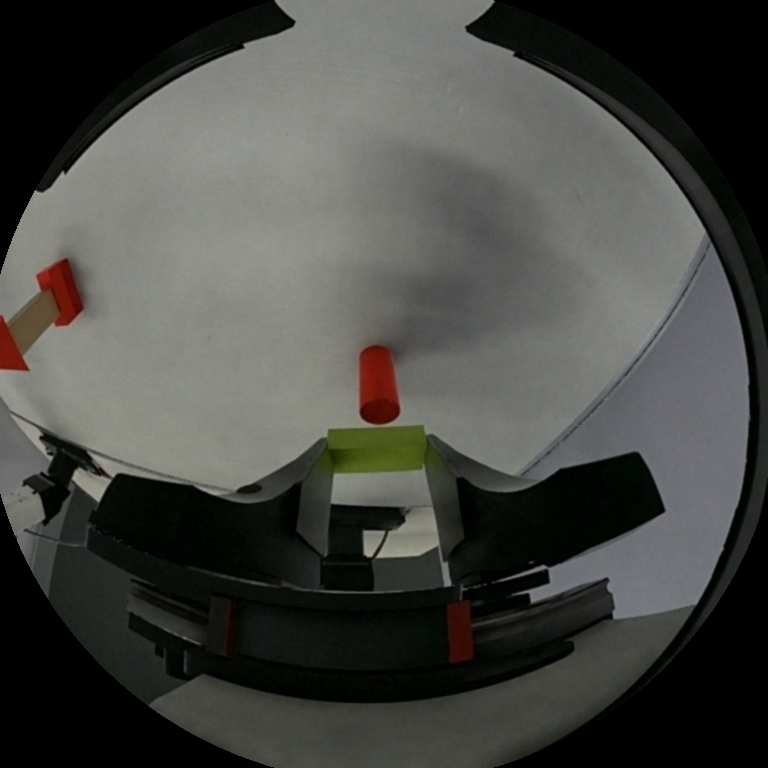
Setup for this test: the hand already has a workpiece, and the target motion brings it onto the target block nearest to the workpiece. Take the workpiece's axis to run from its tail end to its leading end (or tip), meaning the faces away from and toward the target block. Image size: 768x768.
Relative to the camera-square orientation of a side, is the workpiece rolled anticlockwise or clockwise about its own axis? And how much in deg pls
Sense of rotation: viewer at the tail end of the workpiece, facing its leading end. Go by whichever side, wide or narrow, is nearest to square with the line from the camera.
Anticlockwise, 1.0 degrees
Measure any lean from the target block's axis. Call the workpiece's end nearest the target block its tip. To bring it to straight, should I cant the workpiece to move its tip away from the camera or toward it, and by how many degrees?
Tip toward the camera, 2.4°
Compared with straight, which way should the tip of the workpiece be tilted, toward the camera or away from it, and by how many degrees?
Toward the camera, 2.4°
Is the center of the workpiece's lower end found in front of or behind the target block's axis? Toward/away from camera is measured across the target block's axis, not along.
Behind
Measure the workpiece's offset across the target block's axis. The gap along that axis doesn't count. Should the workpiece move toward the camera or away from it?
toward
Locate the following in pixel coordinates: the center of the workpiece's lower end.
(376, 441)
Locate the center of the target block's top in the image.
(380, 412)
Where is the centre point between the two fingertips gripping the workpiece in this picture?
(376, 436)
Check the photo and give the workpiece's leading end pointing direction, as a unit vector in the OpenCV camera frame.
[-0.04, -0.68, 0.74]
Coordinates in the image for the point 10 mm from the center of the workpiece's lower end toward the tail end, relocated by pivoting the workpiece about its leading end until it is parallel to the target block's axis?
(377, 456)
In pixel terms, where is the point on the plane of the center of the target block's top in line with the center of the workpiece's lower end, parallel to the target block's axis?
(374, 415)
